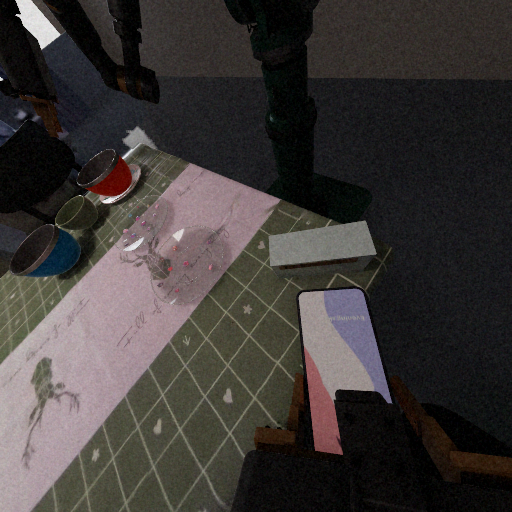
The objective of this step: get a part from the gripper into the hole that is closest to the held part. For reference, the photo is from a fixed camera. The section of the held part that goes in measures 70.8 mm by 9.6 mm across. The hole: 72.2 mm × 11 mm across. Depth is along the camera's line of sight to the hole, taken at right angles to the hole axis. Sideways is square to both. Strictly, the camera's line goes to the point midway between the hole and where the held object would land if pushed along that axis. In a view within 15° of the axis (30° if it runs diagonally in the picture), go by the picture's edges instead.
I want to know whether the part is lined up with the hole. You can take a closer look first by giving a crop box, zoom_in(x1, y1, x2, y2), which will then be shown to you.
zoom_in(210, 230, 430, 450)
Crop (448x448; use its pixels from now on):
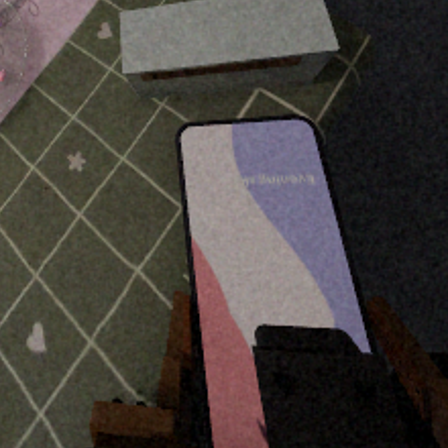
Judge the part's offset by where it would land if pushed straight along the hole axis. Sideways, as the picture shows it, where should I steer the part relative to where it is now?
Further left
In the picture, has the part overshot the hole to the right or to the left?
It has overshot to the right.
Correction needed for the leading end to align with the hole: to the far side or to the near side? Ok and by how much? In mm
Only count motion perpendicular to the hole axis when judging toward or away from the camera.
Can't tell exactly from this view: somewhere between 18.0 mm to the near side and 4.0 mm to the near side. A closer look or another angle would help.
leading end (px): (239, 119)
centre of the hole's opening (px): (216, 69)
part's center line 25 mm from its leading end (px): (248, 167)
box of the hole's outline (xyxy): [151, 58, 288, 79]
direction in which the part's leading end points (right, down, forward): [-0.01, -0.92, 0.40]
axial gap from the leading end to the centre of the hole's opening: 27.5 mm
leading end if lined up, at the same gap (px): (224, 117)
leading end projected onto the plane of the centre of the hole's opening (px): (231, 72)
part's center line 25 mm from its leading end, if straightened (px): (248, 167)
